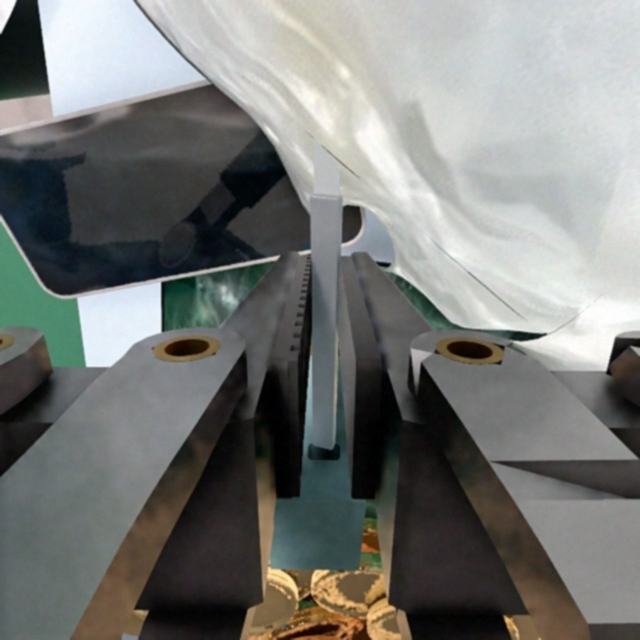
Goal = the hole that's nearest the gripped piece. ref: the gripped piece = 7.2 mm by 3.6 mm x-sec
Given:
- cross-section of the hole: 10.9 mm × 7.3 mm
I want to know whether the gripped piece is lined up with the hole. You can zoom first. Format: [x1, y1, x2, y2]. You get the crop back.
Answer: [260, 360, 370, 470]
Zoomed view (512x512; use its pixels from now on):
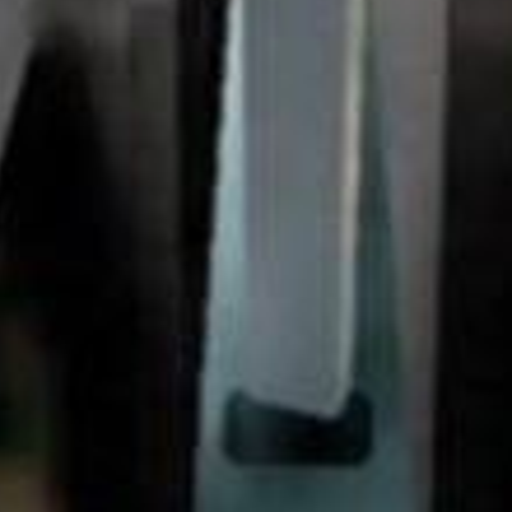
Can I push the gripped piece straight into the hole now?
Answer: No. Turn the gripped piece 17 degrees counterclockwise, as seen from its tail end. Then slide it straight in.
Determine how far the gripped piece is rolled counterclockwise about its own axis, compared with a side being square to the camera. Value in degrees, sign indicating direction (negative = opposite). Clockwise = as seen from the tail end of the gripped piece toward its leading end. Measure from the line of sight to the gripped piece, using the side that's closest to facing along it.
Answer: -17
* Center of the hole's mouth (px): [297, 426]
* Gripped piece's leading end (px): [297, 394]
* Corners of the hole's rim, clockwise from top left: [223, 386], [371, 388], [374, 467], [219, 465]
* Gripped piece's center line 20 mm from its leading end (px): [299, 186]
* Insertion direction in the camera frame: [-0.01, 0.85, 0.52]
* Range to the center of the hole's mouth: 15.1 cm
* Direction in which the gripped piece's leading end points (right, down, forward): [0.00, 0.84, 0.54]
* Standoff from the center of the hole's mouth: 3.3 mm
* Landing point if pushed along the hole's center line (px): [296, 426]
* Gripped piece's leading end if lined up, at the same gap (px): [298, 394]
